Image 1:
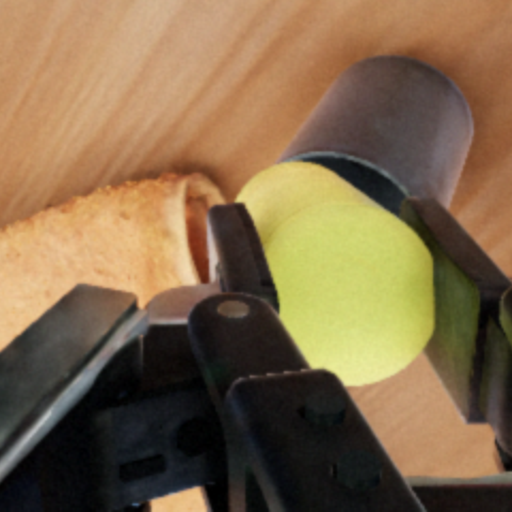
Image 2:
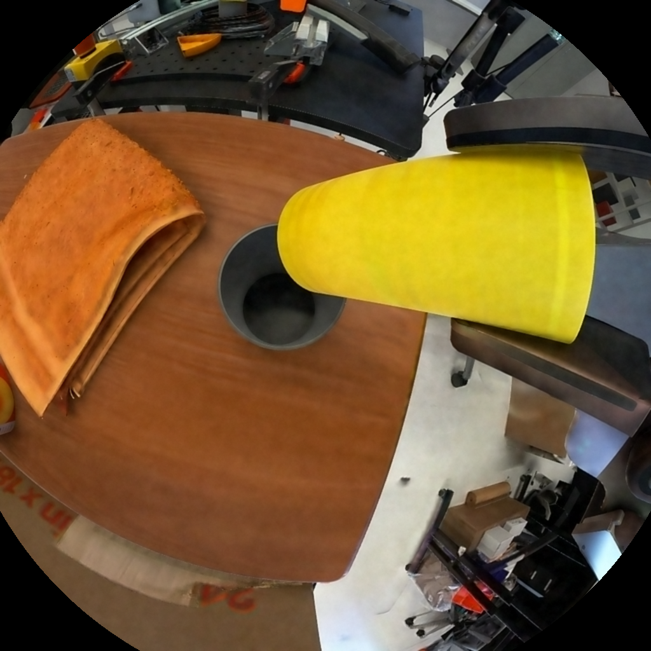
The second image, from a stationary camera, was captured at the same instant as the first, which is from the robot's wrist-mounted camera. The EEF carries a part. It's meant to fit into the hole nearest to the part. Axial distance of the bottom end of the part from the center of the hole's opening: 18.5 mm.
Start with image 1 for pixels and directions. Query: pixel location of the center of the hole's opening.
(338, 231)
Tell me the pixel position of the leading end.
(296, 226)
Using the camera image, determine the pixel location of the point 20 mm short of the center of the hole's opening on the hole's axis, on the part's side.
(313, 278)
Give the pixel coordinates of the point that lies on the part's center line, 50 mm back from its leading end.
(336, 281)
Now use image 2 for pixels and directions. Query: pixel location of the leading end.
(323, 238)
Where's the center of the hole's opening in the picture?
(283, 282)
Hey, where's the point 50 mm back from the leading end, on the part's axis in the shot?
(529, 241)
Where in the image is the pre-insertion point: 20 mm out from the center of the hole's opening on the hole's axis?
(286, 263)
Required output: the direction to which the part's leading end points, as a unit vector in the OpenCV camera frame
[-0.66, -0.20, 0.72]
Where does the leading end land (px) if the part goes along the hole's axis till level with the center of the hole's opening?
(313, 260)
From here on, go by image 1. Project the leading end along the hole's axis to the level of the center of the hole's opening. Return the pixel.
(320, 186)
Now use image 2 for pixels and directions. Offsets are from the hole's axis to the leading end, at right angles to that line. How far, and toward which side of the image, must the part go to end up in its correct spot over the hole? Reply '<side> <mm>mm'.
left 6.9mm
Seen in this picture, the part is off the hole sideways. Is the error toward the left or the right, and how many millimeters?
Toward the right, 6.9 mm
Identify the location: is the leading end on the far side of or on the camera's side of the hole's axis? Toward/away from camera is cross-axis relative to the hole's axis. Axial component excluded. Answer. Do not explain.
Far side
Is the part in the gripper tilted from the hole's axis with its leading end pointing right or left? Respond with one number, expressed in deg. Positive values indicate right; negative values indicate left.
-34
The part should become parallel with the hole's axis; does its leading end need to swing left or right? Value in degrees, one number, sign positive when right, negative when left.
+34
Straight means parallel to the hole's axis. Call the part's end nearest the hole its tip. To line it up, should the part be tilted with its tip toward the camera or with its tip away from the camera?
Tilt it 6° with its tip toward the camera.
